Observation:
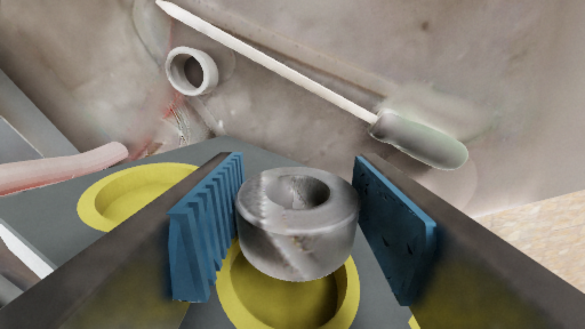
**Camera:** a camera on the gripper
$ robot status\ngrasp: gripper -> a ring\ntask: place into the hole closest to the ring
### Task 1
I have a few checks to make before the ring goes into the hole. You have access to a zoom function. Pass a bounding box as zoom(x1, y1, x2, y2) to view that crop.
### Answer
zoom(190, 99, 420, 329)
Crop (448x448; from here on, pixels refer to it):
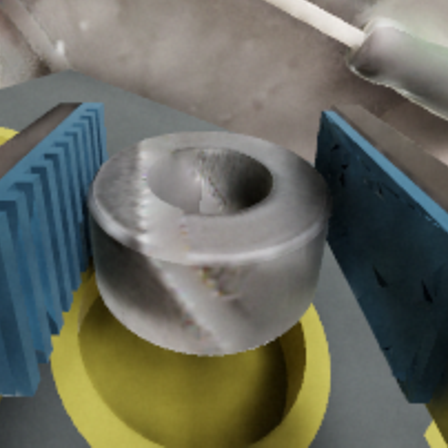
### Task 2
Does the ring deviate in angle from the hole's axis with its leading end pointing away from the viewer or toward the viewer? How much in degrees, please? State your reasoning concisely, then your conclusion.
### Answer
Leading end at (206, 254)
10 mm back along its center line: (208, 212)
If it were straight, that would be at (218, 215)
The difference has a component of 0.9 px away from the viewer
At about 3.36 px/mm, that's 0.9 / 3.36 = 0.3 mm
Its tail end leans asin(0.3 / 10) = 2° that way, so its leading end points toward the viewer
Answer: 2° toward
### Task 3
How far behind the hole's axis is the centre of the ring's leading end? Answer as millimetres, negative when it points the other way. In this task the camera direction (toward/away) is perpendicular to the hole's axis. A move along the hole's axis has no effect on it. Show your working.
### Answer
Leading end at (206, 254), hole at (195, 311)
Gap along the axis ≈ 8.2 mm
Pushed straight in, it lands at (197, 282)
Its miss has a component of 27.9 px away from the viewer
Scale that way ≈ 4.17 px/mm
Offset = 27.9 / 4.17 = 6.7 mm
Answer: 6.7
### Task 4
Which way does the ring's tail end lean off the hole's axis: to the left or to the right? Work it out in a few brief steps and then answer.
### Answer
Leading end at (206, 254)
10 mm back along its center line: (208, 212)
If it were straight, that would be at (218, 215)
The difference has a component of 11.1 px to the left
At about 5.31 px/mm, that's 11.1 / 5.31 = 2.1 mm
Its tail end leans asin(2.1 / 10) = 12° that way, so its leading end points to the right
Answer: Left
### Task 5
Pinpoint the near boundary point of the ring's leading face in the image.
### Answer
(173, 353)
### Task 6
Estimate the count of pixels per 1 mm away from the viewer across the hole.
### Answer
4.5
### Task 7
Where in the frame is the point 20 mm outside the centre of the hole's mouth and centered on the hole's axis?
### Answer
(220, 234)
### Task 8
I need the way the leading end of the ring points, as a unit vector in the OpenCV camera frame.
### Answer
[-0.02, 0.93, 0.38]
